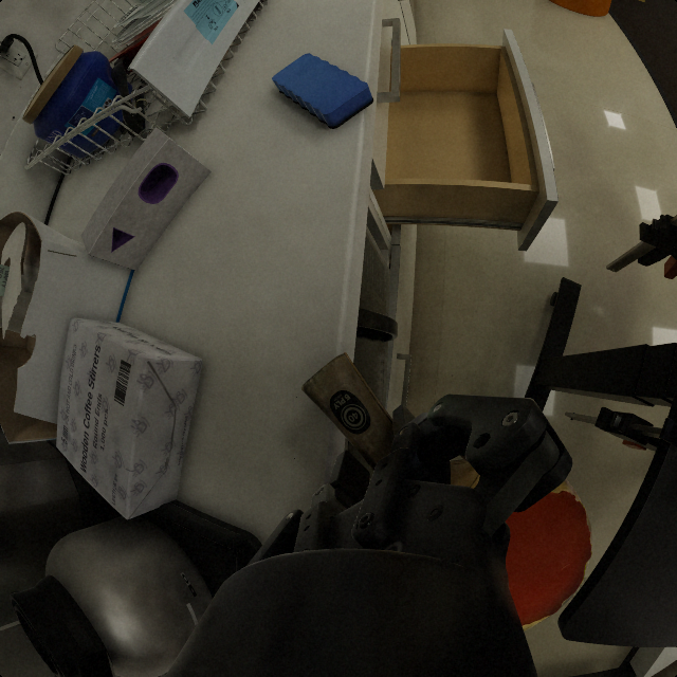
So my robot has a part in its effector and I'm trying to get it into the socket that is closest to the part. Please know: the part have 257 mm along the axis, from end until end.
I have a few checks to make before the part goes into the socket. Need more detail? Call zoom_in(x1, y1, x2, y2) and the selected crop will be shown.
zoom_in(110, 60, 510, 460)
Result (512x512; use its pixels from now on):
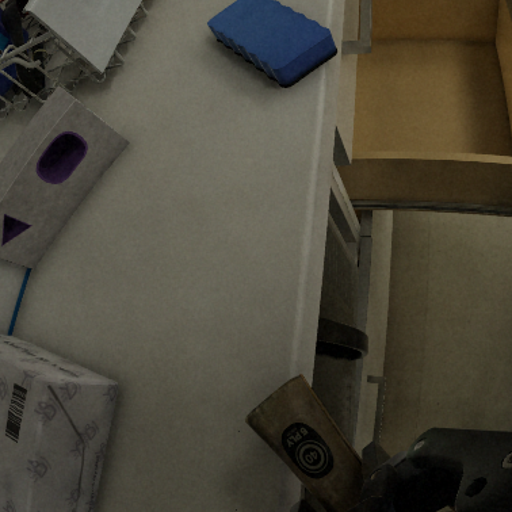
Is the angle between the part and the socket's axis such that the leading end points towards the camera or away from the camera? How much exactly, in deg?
7° towards
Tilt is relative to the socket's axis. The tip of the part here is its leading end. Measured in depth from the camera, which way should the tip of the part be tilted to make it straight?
Away from the camera
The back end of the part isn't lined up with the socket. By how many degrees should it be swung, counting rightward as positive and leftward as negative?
+6°
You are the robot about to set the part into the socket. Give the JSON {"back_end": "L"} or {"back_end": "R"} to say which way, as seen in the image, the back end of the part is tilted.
{"back_end": "L"}
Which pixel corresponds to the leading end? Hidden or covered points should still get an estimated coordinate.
[272, 396]
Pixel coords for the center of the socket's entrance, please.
[62, 158]
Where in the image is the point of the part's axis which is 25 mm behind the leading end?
[305, 440]
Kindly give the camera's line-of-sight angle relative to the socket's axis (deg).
33
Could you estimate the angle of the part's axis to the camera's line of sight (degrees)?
83
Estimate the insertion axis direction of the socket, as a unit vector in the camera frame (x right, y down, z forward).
[-0.67, -0.68, 0.28]
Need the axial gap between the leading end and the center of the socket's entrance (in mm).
243
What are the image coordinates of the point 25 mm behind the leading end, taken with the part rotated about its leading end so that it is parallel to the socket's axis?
[310, 436]
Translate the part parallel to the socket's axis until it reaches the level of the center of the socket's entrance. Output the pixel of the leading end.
[61, 158]
